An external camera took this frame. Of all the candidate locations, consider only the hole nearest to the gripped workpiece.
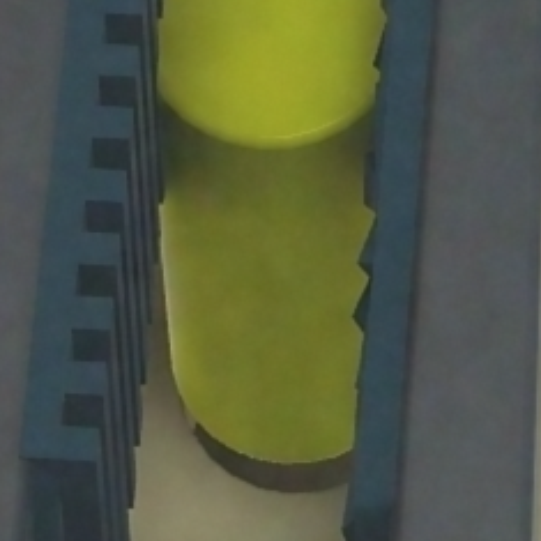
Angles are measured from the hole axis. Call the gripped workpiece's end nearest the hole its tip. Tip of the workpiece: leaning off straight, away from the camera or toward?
Toward
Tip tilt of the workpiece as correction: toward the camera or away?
As correction, the tip should be tilted 3° away from the camera.
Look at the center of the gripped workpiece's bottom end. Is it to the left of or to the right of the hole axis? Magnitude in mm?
Left, 0.2 mm
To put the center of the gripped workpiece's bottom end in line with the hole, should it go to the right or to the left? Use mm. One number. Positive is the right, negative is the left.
0.2
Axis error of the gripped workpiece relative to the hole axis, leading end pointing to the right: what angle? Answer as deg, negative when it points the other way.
0
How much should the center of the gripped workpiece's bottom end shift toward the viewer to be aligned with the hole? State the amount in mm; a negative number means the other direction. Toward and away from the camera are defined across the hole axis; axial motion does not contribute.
0.4
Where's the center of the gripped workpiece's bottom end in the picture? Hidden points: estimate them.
[293, 357]
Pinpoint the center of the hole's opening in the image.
[298, 382]
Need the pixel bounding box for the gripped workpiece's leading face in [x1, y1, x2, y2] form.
[173, 250, 414, 466]
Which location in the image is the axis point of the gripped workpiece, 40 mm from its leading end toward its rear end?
[272, 31]
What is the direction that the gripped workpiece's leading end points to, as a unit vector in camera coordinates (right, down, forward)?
[0.07, 0.47, 0.88]
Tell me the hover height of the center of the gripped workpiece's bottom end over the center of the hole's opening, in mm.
2.7 mm
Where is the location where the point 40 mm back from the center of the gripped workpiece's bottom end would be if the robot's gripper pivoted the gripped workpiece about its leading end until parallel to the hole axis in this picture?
[278, 69]
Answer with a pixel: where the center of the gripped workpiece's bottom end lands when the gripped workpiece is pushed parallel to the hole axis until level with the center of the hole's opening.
[294, 375]
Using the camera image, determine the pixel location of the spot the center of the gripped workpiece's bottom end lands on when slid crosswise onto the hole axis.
[297, 364]
